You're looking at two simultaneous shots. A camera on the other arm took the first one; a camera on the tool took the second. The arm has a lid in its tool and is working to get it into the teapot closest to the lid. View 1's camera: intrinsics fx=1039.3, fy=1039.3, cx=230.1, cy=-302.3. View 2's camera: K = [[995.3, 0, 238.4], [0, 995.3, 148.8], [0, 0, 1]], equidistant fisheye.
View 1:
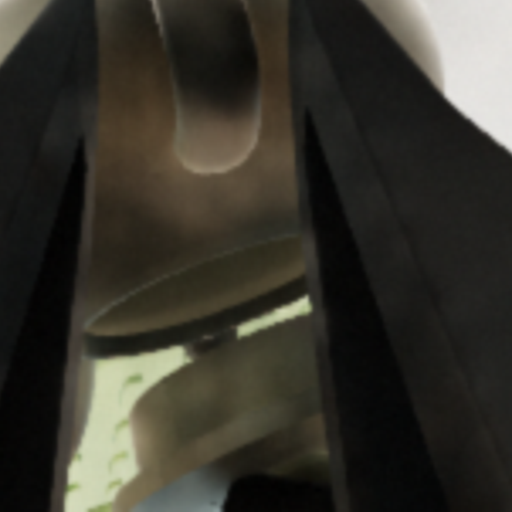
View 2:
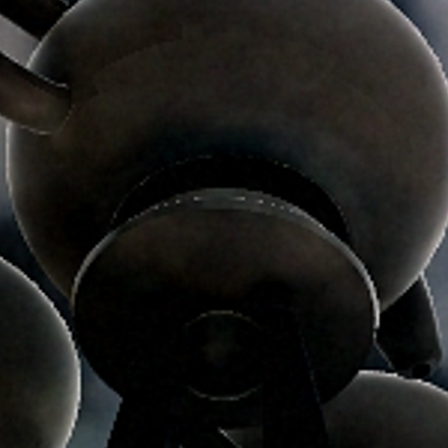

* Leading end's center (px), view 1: (261, 362)
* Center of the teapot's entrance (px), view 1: (224, 294)
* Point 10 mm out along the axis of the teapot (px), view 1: (247, 376)
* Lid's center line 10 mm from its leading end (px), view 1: (289, 451)
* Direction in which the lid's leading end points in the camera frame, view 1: [-0.32, -0.68, 0.66]
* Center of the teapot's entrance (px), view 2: (227, 256)
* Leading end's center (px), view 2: (226, 282)
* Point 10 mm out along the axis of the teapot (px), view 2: (225, 298)
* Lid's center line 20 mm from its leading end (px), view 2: (221, 377)
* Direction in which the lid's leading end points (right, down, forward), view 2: [0.03, -0.55, 0.84]
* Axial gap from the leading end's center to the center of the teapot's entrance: 9 mm
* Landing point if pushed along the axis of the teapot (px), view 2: (227, 243)
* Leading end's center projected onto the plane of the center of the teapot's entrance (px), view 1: (239, 286)

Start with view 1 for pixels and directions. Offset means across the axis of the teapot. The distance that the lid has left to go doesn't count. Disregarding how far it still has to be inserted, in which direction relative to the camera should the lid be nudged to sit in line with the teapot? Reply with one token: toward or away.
away

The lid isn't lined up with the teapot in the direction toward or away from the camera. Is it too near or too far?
Too near

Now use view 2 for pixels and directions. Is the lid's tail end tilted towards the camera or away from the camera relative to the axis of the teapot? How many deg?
Towards, 1°
